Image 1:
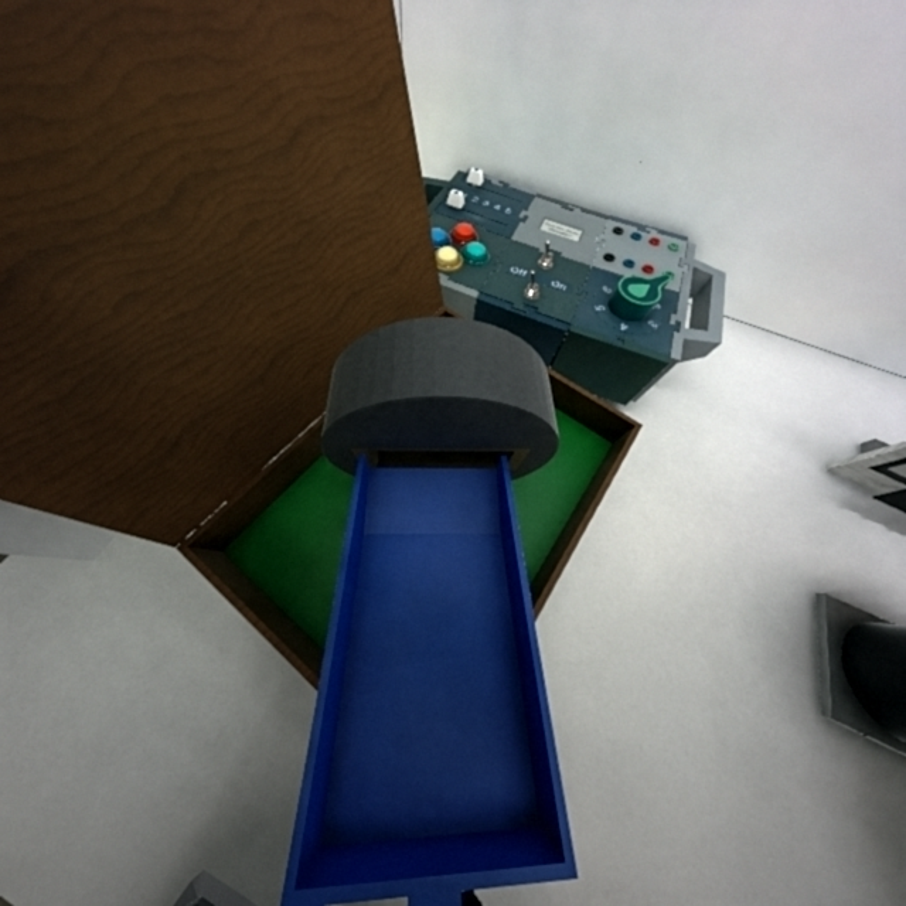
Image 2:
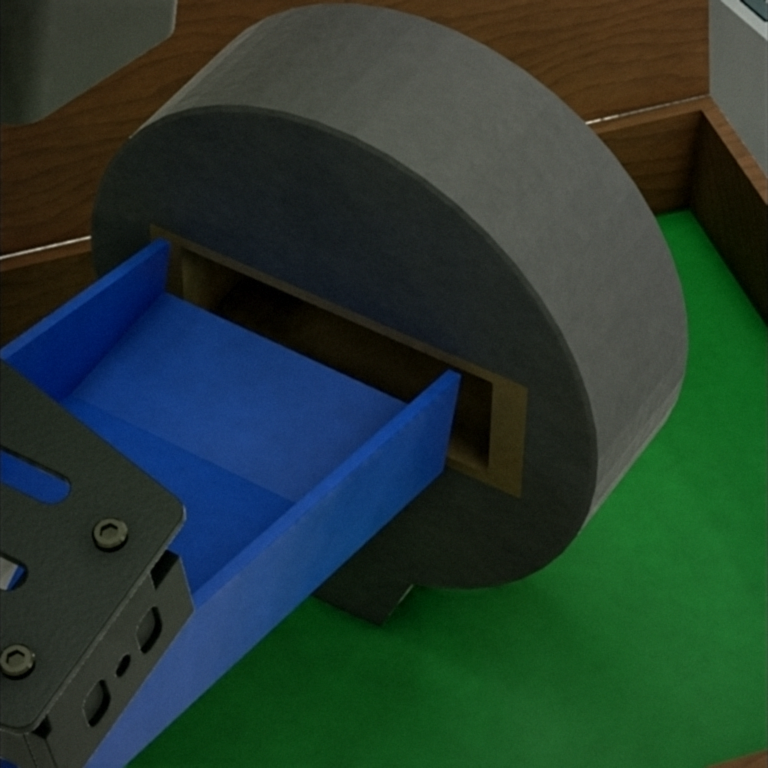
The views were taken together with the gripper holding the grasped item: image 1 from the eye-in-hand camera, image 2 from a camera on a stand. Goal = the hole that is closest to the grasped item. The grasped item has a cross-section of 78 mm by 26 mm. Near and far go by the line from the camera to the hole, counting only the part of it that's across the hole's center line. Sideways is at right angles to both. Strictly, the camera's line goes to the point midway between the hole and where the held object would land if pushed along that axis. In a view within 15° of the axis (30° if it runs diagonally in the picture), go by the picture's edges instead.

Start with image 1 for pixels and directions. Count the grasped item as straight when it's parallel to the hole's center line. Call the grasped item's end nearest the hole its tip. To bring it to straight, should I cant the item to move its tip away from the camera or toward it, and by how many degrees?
Tip toward the camera, 12°
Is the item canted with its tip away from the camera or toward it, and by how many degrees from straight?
Tip away from the camera, 12°
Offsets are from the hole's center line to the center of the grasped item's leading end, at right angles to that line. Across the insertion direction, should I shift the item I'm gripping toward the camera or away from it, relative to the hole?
I should shift it away from the camera.
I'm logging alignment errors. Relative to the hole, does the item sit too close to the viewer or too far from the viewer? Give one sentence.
It sits too close to the viewer.
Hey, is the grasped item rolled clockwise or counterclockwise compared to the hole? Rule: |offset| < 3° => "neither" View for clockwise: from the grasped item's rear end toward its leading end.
neither
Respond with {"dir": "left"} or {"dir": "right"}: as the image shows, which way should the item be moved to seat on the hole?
{"dir": "right"}
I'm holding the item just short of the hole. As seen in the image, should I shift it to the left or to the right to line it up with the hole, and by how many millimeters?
To the right, 4.6 mm
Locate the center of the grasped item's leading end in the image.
x=433, y=467
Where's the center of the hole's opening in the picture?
x=441, y=460
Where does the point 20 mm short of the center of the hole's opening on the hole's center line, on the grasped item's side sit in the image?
x=441, y=493
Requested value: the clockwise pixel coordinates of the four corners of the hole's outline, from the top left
x=367, y=450, x=514, y=451, x=503, y=468, x=376, y=468
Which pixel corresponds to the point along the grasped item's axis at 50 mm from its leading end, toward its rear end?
x=433, y=557
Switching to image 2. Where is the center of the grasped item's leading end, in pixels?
x=299, y=353
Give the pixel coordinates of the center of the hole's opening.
x=333, y=359
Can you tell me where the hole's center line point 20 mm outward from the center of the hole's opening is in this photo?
x=284, y=414
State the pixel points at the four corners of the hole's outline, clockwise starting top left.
x=181, y=246, x=493, y=382, x=488, y=474, x=185, y=338
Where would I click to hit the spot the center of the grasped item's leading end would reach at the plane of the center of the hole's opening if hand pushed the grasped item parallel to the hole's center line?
x=315, y=335
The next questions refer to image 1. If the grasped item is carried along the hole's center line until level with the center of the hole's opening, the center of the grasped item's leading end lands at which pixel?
x=433, y=457
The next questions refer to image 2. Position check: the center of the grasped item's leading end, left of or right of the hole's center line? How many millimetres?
left, 6.5 mm
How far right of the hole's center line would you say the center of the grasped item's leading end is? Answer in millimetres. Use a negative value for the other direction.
-6.5
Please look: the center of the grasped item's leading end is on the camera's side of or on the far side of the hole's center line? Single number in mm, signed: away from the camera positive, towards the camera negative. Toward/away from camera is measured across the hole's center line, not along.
-2.1
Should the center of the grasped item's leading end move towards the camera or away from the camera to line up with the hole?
away
